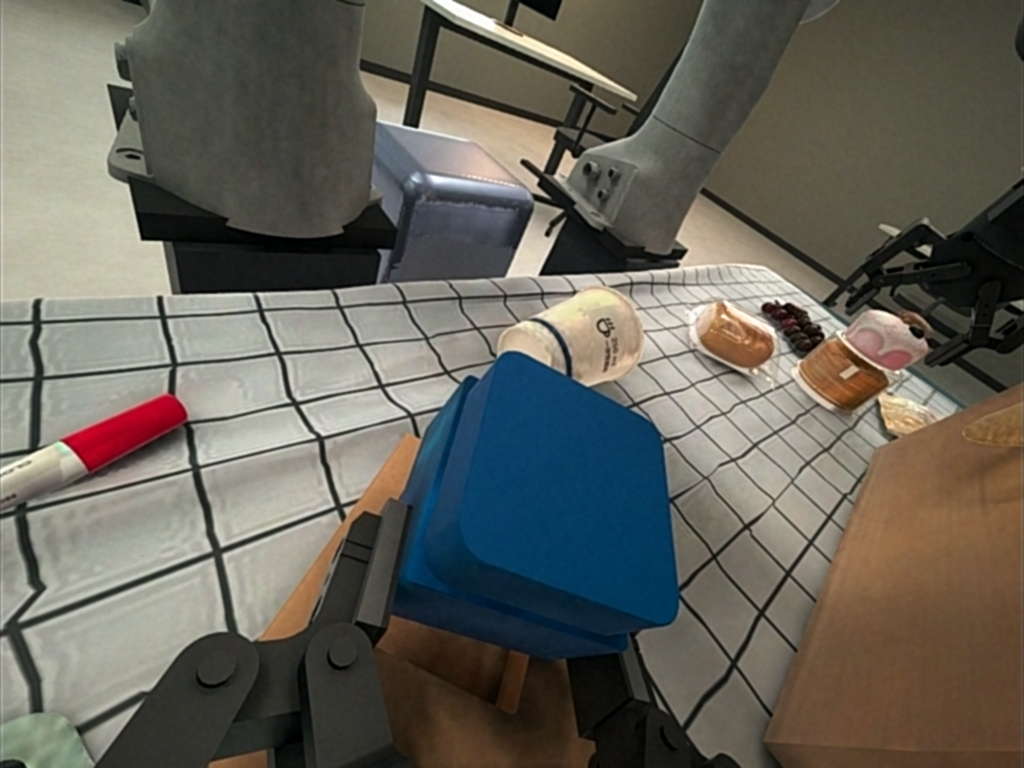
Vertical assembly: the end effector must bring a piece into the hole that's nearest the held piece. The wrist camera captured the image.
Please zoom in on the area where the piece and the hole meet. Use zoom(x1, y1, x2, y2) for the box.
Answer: zoom(230, 318, 680, 768)
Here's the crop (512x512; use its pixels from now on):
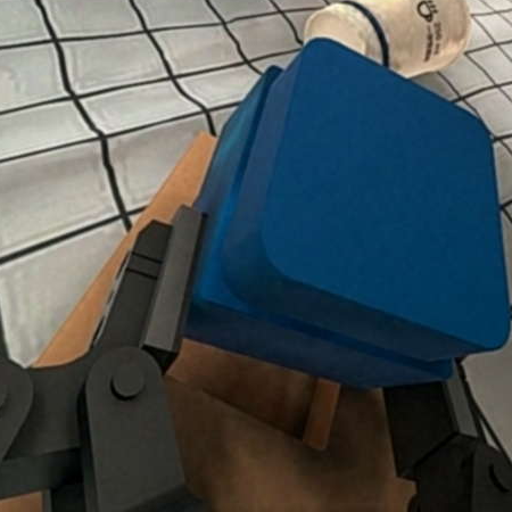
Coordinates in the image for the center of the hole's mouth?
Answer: [261, 286]
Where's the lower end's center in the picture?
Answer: [289, 245]
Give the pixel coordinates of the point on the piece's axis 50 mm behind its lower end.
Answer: [384, 186]
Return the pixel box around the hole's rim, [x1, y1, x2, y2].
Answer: [105, 165, 372, 453]
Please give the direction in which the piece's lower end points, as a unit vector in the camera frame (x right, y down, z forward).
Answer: [-0.49, 0.52, 0.70]
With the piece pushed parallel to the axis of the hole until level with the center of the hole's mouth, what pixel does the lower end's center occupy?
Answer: [273, 267]
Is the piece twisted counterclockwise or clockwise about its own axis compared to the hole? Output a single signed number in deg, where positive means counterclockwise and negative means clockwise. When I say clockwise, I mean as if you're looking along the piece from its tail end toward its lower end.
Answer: 12
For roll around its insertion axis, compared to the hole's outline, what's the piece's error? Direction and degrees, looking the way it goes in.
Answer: Counterclockwise 12°
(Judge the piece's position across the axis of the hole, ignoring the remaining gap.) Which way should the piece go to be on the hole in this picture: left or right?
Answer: left
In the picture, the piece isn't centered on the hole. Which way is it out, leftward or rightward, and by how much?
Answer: Rightward, 3.4 mm
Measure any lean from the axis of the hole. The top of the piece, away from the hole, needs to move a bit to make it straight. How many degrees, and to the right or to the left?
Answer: 8° to the left
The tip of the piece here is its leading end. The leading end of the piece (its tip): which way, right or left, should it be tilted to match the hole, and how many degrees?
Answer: Right, 8°
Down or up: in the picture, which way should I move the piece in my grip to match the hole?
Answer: down
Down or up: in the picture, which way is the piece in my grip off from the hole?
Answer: up
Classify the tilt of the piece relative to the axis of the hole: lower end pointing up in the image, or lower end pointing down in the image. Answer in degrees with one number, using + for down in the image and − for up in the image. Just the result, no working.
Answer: -9
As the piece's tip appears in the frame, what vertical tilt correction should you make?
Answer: Tip tilted down
